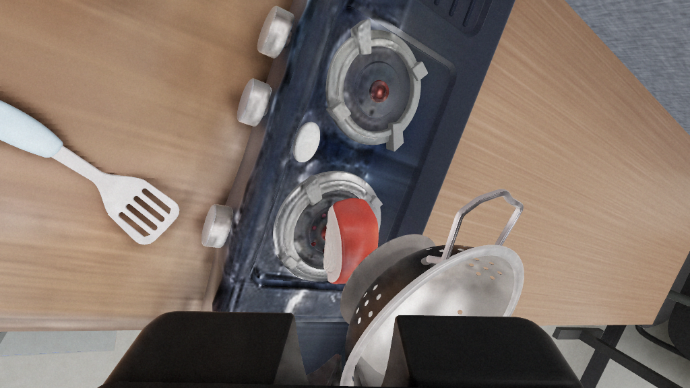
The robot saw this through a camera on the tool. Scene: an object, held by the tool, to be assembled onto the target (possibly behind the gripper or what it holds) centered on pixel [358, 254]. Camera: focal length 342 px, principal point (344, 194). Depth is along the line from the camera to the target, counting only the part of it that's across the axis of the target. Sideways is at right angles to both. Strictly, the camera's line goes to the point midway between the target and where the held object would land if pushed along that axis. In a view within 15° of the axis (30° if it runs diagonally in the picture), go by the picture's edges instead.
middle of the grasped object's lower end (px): (391, 282)
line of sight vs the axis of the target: 41°
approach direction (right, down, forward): [-0.46, -0.28, 0.84]
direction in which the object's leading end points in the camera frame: [-0.47, -0.47, 0.75]
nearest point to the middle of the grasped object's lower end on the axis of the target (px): (397, 287)
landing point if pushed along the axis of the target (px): (353, 249)
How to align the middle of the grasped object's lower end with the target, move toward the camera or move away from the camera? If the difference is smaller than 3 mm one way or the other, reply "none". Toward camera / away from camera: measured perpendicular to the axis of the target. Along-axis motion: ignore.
away
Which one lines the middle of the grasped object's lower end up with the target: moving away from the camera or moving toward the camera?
away
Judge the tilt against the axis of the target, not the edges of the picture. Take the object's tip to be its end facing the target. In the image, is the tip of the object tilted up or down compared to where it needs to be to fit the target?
up
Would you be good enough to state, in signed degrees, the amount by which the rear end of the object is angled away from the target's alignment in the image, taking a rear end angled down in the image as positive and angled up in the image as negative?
+7°
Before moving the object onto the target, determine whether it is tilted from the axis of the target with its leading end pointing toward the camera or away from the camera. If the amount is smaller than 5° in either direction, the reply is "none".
toward
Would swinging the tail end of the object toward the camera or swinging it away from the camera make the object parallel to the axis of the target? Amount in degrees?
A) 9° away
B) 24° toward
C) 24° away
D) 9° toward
D
